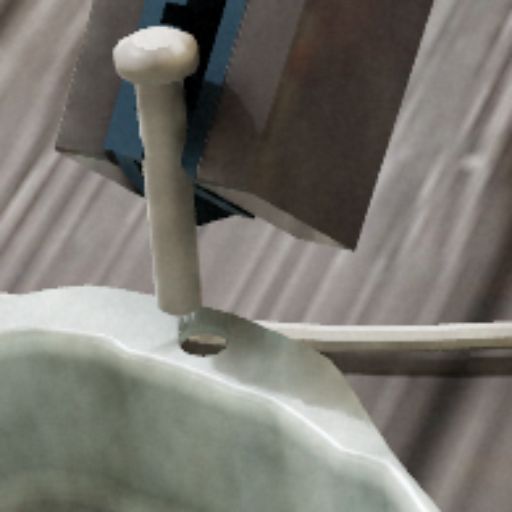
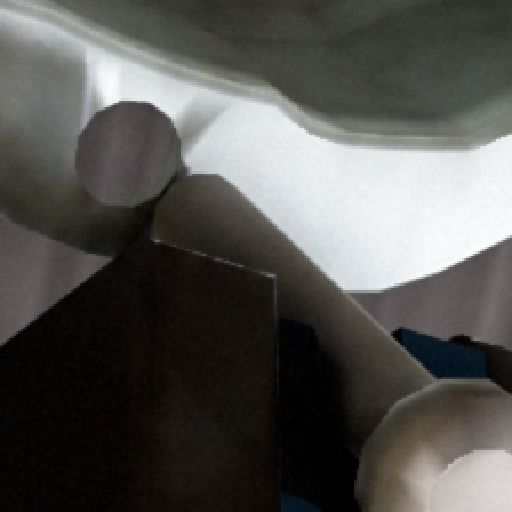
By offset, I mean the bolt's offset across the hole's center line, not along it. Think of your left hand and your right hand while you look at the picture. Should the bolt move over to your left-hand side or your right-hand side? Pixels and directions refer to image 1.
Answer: It should move over to the right-hand side.
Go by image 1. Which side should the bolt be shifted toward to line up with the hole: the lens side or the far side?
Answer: the lens side
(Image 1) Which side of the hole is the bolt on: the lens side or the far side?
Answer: the far side
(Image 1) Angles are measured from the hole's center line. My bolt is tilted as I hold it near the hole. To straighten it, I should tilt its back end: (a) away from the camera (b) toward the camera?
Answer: b
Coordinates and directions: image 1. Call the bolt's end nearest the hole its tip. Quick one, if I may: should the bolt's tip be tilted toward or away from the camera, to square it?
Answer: Away
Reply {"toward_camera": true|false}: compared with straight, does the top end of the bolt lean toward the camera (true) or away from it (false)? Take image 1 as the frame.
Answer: {"toward_camera": false}
